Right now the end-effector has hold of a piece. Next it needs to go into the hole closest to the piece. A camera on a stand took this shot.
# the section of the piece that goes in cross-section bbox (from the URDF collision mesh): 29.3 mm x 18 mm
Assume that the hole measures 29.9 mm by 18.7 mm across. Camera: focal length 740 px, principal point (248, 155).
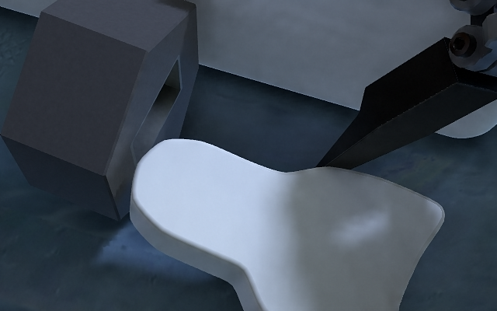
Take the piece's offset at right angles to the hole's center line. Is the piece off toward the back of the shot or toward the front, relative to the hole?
Toward the front

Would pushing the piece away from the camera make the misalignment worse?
No

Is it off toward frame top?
No

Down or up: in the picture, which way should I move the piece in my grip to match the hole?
up

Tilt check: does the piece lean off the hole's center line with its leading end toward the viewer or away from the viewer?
Toward

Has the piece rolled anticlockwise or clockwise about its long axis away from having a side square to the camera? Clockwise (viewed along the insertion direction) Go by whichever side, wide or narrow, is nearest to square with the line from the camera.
Clockwise
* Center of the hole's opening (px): (158, 114)
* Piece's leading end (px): (135, 174)
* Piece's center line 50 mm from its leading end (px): (298, 250)
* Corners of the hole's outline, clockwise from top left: (177, 57), (180, 90), (138, 171), (132, 143)
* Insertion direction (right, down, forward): [-0.93, -0.36, 0.13]
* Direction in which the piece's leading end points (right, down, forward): [-0.91, -0.42, 0.00]
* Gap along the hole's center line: 2.8 mm
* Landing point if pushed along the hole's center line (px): (126, 171)
